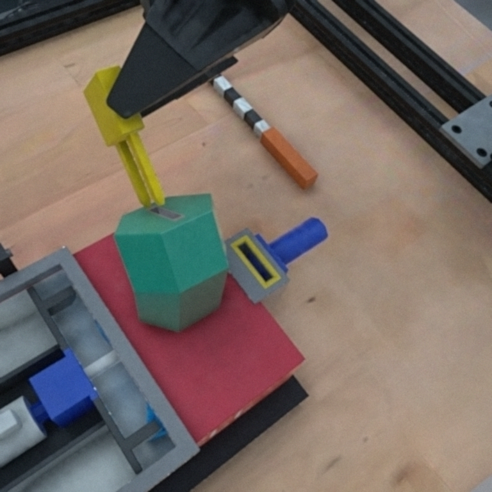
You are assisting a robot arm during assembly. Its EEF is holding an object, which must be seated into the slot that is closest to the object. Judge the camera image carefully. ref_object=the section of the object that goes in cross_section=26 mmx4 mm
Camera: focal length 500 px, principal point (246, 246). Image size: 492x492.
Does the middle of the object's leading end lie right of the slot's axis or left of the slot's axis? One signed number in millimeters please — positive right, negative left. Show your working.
Leading end at (154, 206), slot at (164, 212)
Gap along the axis ≈ 4.3 mm
Pushed straight in, it lands at (157, 214)
Its miss has a component of 7.2 px left
Scale that way ≈ 2.17 px/mm
Offset = 7.2 / 2.17 = 3.3 mm
=> -3.3
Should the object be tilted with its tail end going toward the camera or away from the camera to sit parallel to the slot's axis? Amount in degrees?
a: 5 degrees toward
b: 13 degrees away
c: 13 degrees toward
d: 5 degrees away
c
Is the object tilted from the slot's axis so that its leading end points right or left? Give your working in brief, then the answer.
Leading end at (154, 206)
50 mm back along its center line: (110, 101)
If it were straight, that would be at (119, 97)
The difference has a component of 10.6 px left
At about 2.34 px/mm, that's 10.6 / 2.34 = 4.5 mm
Its tail end leans asin(4.5 / 50) = 5° that way, so its leading end points right
=> Right
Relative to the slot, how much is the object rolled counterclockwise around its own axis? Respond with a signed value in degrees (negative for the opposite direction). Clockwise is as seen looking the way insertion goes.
-1
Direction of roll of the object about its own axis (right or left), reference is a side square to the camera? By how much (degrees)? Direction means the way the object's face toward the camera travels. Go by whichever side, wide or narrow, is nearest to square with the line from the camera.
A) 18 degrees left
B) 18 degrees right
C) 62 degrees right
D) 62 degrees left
B
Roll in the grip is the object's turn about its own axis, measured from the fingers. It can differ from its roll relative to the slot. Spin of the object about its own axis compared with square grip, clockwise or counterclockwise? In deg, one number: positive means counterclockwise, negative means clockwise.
10
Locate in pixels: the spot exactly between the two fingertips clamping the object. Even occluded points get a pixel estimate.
(115, 118)
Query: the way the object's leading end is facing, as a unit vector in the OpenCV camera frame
[0.36, 0.91, 0.19]
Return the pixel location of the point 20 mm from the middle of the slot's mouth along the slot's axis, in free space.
(151, 172)
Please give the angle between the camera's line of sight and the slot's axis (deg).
73 degrees
